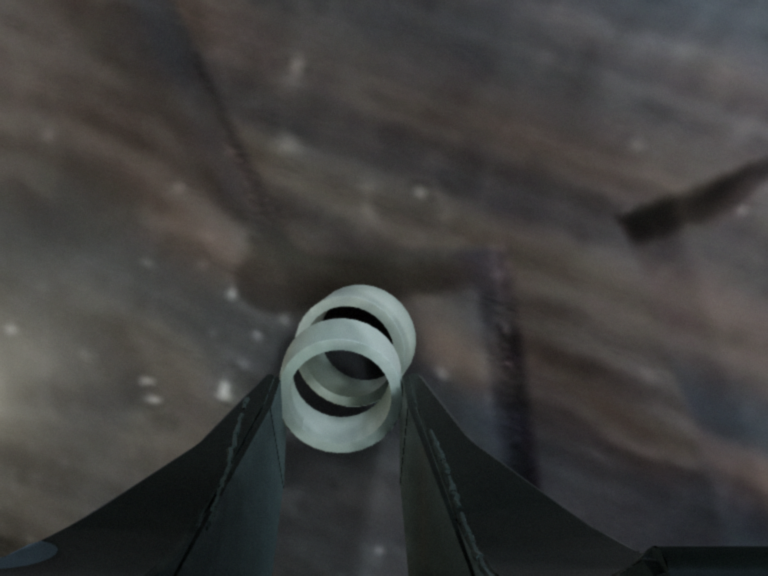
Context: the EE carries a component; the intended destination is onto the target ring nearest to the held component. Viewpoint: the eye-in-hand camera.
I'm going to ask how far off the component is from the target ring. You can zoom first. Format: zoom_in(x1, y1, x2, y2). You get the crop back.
zoom_in(240, 270, 480, 510)
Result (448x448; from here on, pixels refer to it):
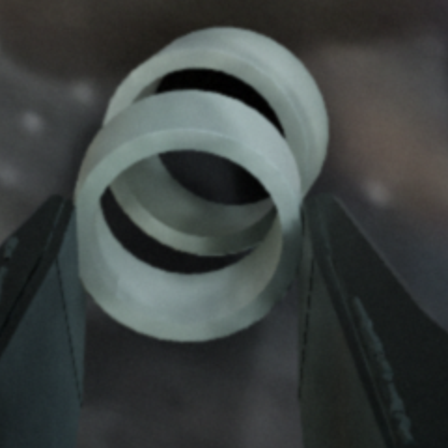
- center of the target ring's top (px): [202, 153]
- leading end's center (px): [189, 193]
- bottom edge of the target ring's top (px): [203, 257]
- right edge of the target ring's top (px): [309, 160]
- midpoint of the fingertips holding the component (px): [186, 181]
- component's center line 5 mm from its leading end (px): [188, 215]
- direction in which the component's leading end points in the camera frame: [-0.02, -0.32, 0.95]
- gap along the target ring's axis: 5.1 mm
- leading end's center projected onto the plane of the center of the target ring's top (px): [203, 177]
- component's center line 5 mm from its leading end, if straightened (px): [175, 208]
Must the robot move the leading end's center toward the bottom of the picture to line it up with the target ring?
no
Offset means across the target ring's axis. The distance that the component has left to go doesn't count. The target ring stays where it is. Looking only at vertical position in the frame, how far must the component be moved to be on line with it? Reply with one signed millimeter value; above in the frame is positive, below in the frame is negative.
+2.5 mm
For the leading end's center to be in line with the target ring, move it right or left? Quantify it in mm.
left, 0.1 mm
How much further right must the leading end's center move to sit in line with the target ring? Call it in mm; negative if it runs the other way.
-0.1
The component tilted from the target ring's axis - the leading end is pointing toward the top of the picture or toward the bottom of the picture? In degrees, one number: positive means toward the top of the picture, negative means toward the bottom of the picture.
7
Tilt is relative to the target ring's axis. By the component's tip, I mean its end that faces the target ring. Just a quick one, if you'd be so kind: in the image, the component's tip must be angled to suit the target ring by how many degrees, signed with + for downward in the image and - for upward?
+7°
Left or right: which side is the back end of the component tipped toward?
Right
